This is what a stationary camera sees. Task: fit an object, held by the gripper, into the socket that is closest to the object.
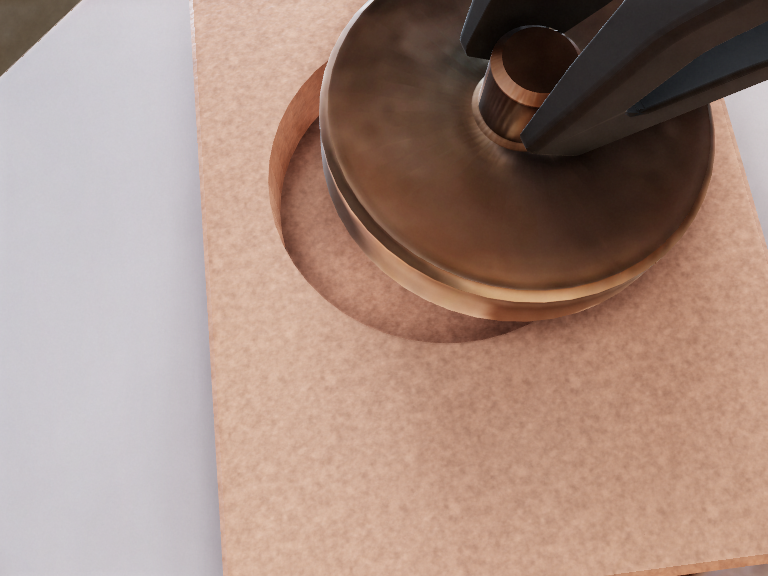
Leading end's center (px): [503, 147]
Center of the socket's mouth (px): [442, 172]
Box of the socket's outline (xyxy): [269, 22, 618, 342]
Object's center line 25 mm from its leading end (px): [536, 69]
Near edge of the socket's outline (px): [401, 338]
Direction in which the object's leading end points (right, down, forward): [-0.05, 0.31, 0.95]

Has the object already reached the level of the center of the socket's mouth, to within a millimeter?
No
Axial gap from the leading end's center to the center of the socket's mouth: 8 mm
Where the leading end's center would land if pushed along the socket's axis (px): [498, 166]
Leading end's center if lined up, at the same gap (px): [445, 153]

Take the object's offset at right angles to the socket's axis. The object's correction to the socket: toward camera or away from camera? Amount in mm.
Toward camera, 4 mm.

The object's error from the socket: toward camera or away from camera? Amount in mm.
Away from camera, 4 mm.

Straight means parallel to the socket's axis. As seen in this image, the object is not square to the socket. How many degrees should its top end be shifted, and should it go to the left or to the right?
3 degrees, to the left

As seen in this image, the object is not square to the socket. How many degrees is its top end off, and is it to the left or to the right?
3 degrees, to the right

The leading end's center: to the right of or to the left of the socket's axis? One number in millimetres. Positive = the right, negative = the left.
10

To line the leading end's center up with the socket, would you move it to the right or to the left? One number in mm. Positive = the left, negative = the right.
10

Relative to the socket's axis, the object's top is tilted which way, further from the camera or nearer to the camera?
Further

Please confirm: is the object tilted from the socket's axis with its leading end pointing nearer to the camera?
Yes
